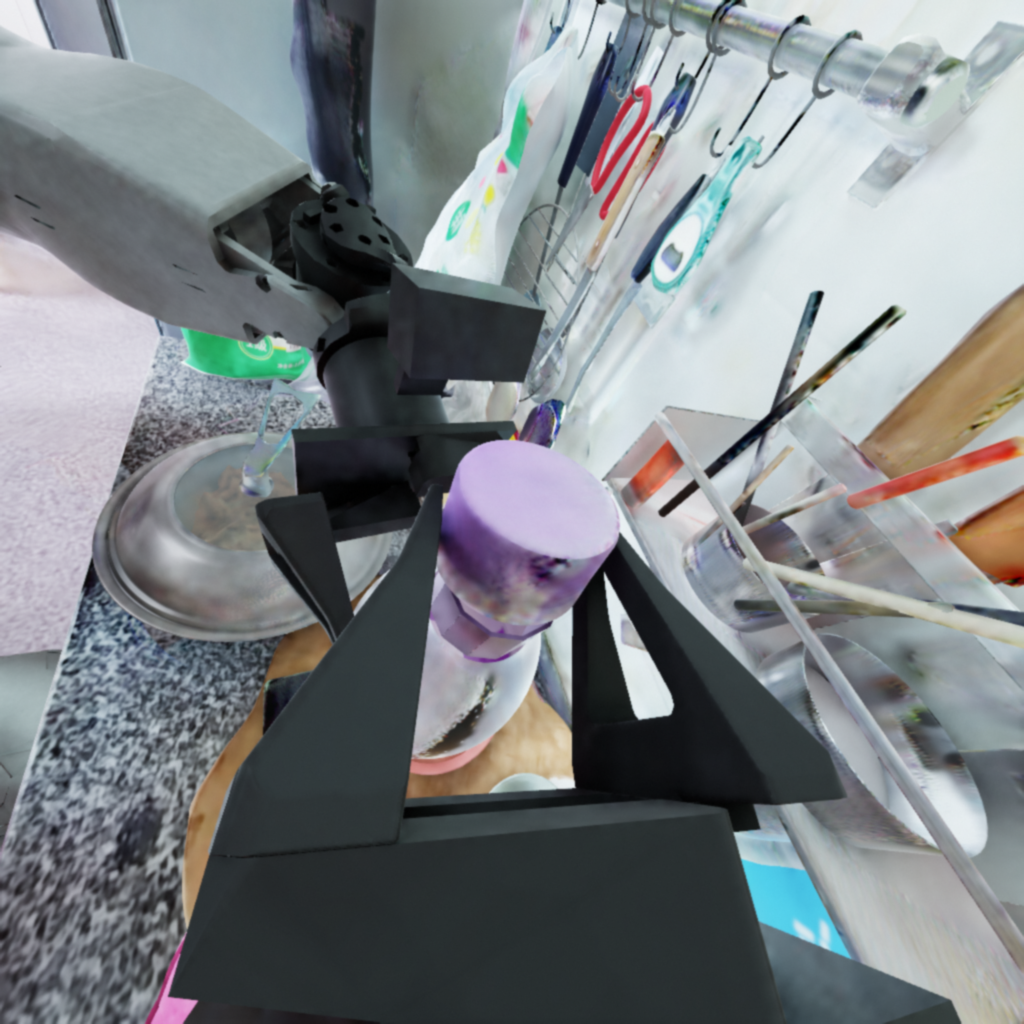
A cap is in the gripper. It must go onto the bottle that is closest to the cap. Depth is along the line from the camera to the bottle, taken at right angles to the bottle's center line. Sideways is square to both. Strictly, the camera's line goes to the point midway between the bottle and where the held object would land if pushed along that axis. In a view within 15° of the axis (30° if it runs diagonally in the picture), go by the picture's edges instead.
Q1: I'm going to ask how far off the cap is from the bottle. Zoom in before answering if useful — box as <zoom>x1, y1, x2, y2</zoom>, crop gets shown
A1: <zoom>370, 460, 610, 700</zoom>
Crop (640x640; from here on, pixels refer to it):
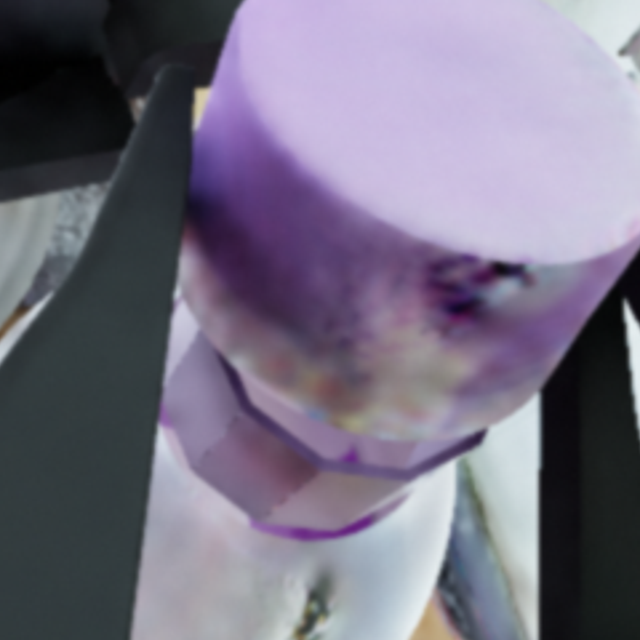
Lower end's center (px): [374, 251]
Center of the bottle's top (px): [369, 311]
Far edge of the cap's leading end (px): [465, 155]
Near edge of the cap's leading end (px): [249, 384]
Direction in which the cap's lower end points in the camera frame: [-0.32, 0.69, 0.65]
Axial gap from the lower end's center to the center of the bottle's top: 11.4 mm
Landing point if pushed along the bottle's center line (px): [341, 292]
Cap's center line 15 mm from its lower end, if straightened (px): [427, 187]

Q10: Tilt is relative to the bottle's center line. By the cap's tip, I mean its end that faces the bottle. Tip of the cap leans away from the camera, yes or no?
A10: No

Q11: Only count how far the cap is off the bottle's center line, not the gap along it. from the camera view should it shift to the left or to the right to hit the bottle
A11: to the right

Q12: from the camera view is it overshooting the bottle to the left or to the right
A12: to the left

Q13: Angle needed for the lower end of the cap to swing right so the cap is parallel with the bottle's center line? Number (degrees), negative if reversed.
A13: -9

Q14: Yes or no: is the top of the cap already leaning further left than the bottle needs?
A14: yes
